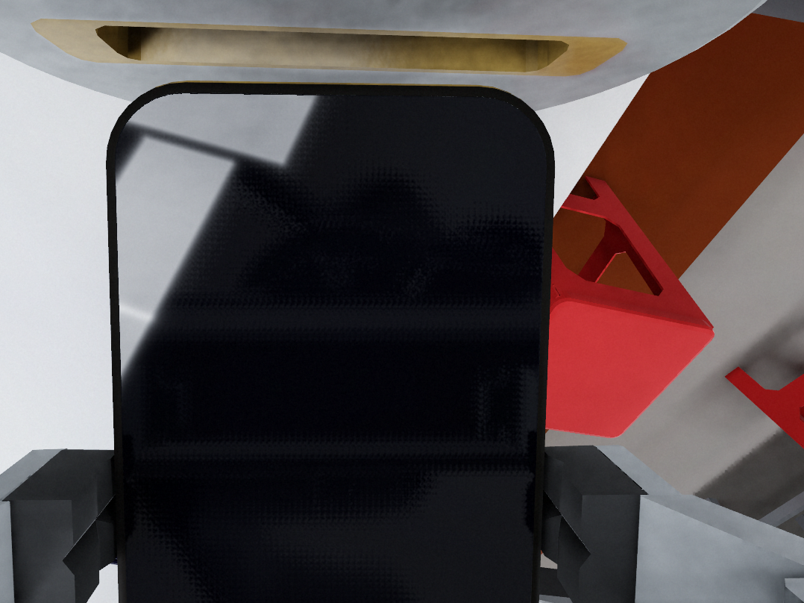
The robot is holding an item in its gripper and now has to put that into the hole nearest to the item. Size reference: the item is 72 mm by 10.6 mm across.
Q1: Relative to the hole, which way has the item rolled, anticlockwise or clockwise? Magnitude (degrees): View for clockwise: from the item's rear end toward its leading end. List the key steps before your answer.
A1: Across its leading end, its midline runs from (156, 84) to (507, 89)
Matched to the hole, that would run from (155, 83) to (506, 90)
So it's rolled about 1° anticlockwise
So: anticlockwise, 1°
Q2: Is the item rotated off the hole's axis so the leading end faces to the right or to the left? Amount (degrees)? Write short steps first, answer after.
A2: Leading end at (334, 87)
50 mm back along its center line: (332, 384)
If it were straight, that would be at (330, 390)
The difference has a component of 2.2 px to the right
At about 5.93 px/mm, that's 2.2 / 5.93 = 0.4 mm
Its rear end leans asin(0.4 / 50) = 0° that way
So: 0°
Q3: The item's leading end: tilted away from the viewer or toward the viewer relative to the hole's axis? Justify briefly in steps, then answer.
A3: Leading end at (334, 87)
50 mm back along its center line: (332, 384)
If it were straight, that would be at (330, 390)
The difference has a component of 5.2 px away from the viewer
At about 1.88 px/mm, that's 5.2 / 1.88 = 2.8 mm
Its rear end leans asin(2.8 / 50) = 3° that way, so its leading end points toward the viewer
So: toward
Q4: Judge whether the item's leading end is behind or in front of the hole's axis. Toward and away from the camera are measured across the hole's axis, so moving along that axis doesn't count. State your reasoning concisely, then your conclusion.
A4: Leading end at (334, 87), hole at (337, 51)
Gap along the axis ≈ 6.4 mm
Pushed straight in, it lands at (334, 47)
Its miss has a component of 3.7 px toward the viewer
Scale that way ≈ 2.42 px/mm
Offset = 3.7 / 2.42 = 1.5 mm
So: in front
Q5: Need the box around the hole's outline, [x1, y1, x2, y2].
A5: [85, 24, 578, 72]
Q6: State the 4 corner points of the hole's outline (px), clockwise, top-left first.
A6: (85, 24), (578, 41), (539, 72), (125, 60)
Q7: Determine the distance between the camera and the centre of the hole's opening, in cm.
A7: 8.5 cm
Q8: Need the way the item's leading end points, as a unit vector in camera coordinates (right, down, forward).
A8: [0.01, -1.00, -0.07]
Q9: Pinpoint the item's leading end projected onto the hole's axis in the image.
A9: (336, 90)
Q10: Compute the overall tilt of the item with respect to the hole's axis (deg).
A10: 3°
